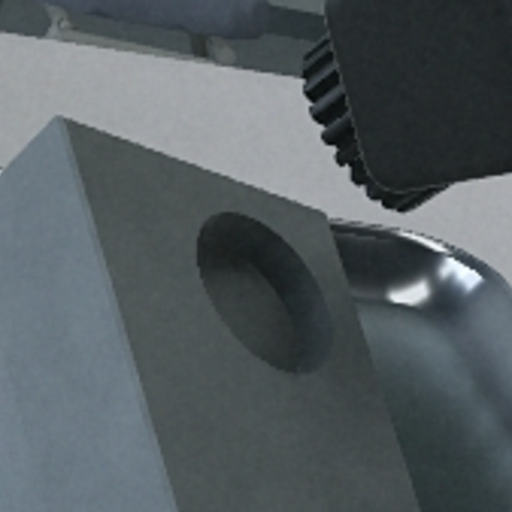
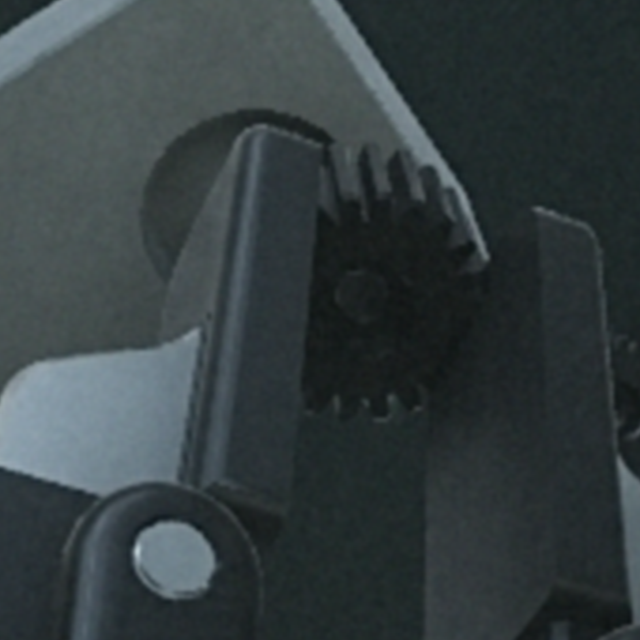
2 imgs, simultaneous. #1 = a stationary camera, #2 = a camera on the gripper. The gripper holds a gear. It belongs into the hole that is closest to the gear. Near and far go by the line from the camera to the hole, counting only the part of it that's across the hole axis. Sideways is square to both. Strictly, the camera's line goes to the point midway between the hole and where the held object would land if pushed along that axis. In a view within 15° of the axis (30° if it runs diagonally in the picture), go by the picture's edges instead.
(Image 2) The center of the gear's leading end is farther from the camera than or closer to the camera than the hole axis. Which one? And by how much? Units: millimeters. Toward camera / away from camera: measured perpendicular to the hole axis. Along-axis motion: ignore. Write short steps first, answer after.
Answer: Image 2: leading end at [353, 250], hole at [254, 217]
Image 1: leading end at [361, 133], hole at [268, 293]
Let g be the gap along the axis, d the offset away from image 2's camera, and s the offset to the right in image 2
s ≈ 9.1 mm
In image 2 it looks 3.4 mm out along the axis: 0.38 g + 0.92 d - 0.06 s = 3.4
In image 1 it looks 21.1 mm out along the axis: 0.82 g + 0.29 d + 0.49 s = 21.1
Solving: g = 22.0 mm, d = -4.8 mm
Final answer: Closer, 4.8 mm

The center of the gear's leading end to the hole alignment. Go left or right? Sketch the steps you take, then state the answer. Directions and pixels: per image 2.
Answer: Leading end at [353, 250], hole at [254, 217]
Gap along the axis ≈ 22.0 mm
Pushed straight in, it lands at [337, 164]
Its miss has a component of 88.3 px right
Scale that way ≈ 9.65 px/mm
Offset = 88.3 / 9.65 = 9.2 mm
Final answer: Left

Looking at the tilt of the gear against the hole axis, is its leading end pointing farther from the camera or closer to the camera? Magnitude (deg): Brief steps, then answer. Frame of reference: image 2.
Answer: If it were straight, the gear would be seen about 24° from end-on
It's seen about 26° from end-on
Its back end leans 26 - 24 = 2° farther from the camera, so its leading end points closer to the camera
Final answer: Closer, 2 deg

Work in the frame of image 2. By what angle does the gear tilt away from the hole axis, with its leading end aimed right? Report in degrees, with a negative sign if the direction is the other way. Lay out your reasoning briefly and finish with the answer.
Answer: Leading end at [353, 250]
10 mm back along its center line: [363, 302]
If it were straight, that would be at [361, 298]
The difference has a component of 1.1 px right
At about 11.74 px/mm, that's 1.1 / 11.74 = 0.1 mm
Its back end leans asin(0.1 / 10) = 1° that way, so its leading end points left
Final answer: -1
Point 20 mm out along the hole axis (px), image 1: [375, 216]
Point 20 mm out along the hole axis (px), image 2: [258, 301]
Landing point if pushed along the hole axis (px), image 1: [246, 224]
